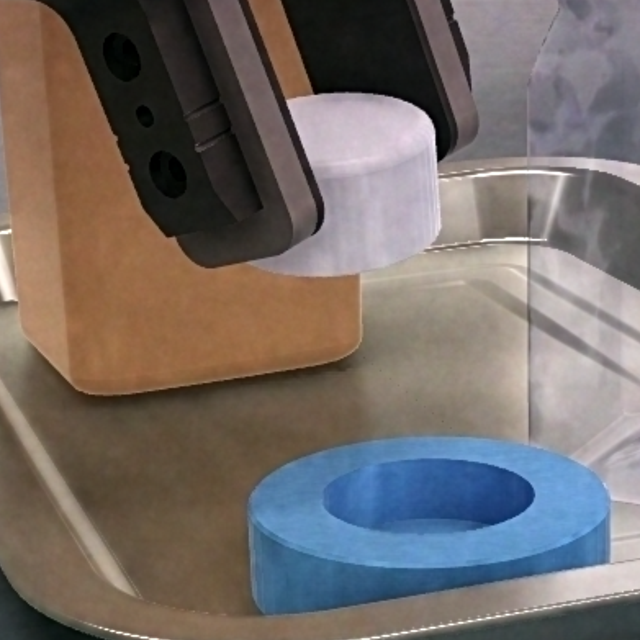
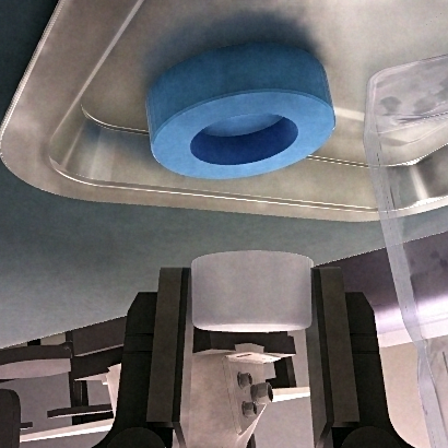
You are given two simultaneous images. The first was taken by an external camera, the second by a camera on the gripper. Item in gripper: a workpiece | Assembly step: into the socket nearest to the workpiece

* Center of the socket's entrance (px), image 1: (427, 494)
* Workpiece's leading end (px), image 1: (335, 233)
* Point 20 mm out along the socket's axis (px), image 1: (423, 361)
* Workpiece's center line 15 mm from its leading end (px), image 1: (327, 132)
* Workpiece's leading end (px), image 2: (252, 262)
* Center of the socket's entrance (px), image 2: (244, 141)
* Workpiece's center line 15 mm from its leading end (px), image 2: (252, 324)
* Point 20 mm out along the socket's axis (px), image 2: (255, 208)
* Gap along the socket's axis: 38 mm
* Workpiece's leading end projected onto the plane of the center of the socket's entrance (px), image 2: (229, 122)
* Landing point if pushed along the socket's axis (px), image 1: (344, 486)
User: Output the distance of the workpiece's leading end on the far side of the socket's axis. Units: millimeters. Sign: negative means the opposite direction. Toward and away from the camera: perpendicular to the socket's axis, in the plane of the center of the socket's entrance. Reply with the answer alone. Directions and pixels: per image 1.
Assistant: 4
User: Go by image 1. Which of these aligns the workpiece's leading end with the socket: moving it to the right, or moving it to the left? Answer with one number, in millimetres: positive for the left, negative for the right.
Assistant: -12
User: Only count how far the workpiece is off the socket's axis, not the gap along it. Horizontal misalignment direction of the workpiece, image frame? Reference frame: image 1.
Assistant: left
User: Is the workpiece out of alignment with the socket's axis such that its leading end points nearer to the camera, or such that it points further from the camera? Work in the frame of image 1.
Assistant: Further
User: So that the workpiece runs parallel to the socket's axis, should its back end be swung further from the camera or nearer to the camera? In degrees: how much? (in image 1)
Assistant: Further, 10°
